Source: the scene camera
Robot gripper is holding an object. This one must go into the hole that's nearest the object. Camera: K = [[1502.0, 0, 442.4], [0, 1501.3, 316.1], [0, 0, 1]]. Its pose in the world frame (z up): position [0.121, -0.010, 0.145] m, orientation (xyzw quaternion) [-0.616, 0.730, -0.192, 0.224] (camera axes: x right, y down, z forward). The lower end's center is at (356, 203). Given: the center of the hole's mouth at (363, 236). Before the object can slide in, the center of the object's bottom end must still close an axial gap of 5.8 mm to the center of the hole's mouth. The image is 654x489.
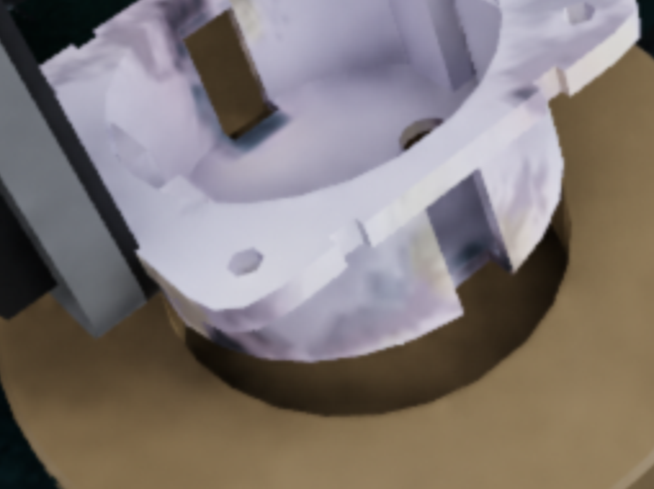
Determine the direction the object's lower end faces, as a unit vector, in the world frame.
[-0.16, -0.13, -0.98]
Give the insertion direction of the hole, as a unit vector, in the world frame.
[0.00, 0.00, -1.00]
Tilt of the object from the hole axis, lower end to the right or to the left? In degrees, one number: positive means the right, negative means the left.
7
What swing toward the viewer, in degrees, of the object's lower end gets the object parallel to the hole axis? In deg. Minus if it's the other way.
-10
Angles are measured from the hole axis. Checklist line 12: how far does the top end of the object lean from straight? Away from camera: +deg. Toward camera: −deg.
10°
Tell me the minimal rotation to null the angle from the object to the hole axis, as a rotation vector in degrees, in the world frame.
[7, -9, 0]
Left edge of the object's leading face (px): (157, 265)
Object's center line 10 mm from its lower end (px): (327, 128)
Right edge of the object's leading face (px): (558, 139)
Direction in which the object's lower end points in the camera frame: [0.24, 0.65, 0.72]
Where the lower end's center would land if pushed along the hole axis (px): (364, 238)
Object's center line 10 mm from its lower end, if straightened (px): (342, 137)
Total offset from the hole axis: 0.3 mm
